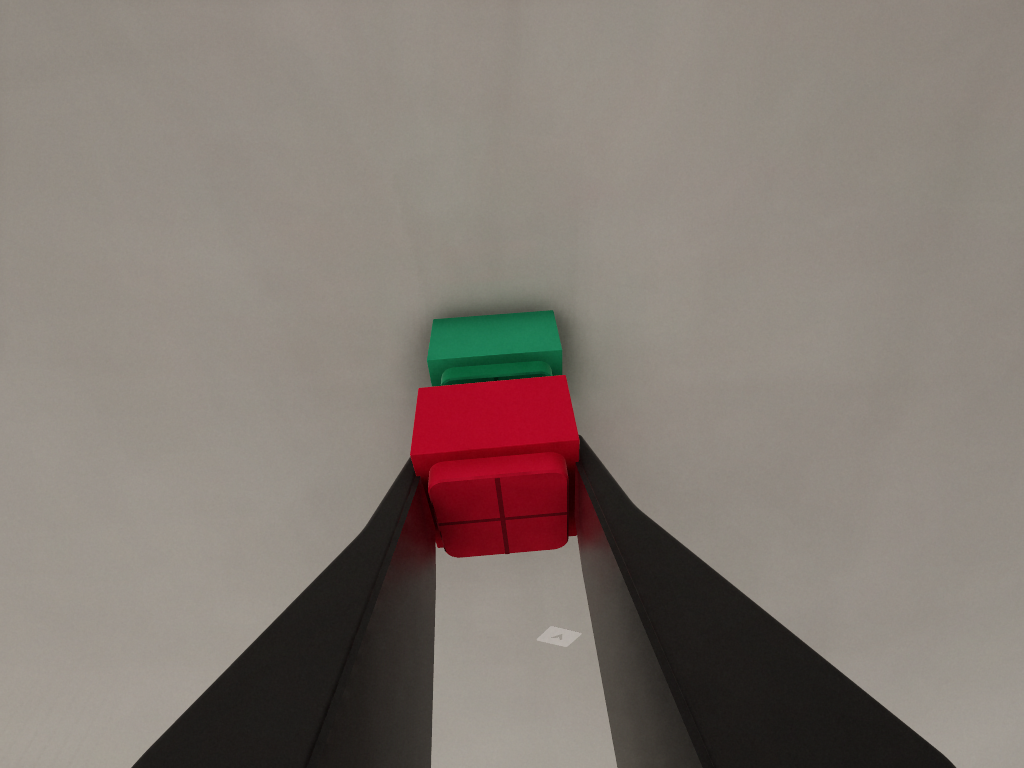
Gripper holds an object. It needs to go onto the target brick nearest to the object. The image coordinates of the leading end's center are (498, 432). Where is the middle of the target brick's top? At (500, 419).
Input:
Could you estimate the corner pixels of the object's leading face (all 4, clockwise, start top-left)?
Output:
(418, 387), (565, 374), (565, 470), (441, 481)
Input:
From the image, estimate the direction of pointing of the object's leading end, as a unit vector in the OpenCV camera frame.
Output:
[-0.06, -0.65, 0.76]
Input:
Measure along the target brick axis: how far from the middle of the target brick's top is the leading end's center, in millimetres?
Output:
5.6 mm
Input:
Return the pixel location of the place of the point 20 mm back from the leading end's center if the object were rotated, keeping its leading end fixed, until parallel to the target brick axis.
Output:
(500, 498)
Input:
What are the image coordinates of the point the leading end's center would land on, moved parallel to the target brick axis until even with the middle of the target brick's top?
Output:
(497, 416)
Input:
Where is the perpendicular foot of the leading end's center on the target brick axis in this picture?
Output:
(500, 435)
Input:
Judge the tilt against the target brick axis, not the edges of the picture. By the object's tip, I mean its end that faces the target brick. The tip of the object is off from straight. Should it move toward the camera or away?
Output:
away
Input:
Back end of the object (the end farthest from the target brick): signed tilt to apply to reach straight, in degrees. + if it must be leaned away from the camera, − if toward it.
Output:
-4°
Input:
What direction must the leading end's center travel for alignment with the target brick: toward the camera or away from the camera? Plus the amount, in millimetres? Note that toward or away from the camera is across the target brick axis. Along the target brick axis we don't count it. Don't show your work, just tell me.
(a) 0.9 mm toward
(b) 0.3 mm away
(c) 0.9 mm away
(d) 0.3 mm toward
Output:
c
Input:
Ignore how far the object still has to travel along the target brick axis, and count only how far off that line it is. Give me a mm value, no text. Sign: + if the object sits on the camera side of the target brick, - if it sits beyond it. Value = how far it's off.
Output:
0.9
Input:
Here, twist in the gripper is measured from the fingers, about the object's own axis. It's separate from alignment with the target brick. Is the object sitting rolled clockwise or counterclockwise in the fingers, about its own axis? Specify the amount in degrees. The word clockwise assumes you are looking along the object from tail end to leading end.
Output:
0 deg
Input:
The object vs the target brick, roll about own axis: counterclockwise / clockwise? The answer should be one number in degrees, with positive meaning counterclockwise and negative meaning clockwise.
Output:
1
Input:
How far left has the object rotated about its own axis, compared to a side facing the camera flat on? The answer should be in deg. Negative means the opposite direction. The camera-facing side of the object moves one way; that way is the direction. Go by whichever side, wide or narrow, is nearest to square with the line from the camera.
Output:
3
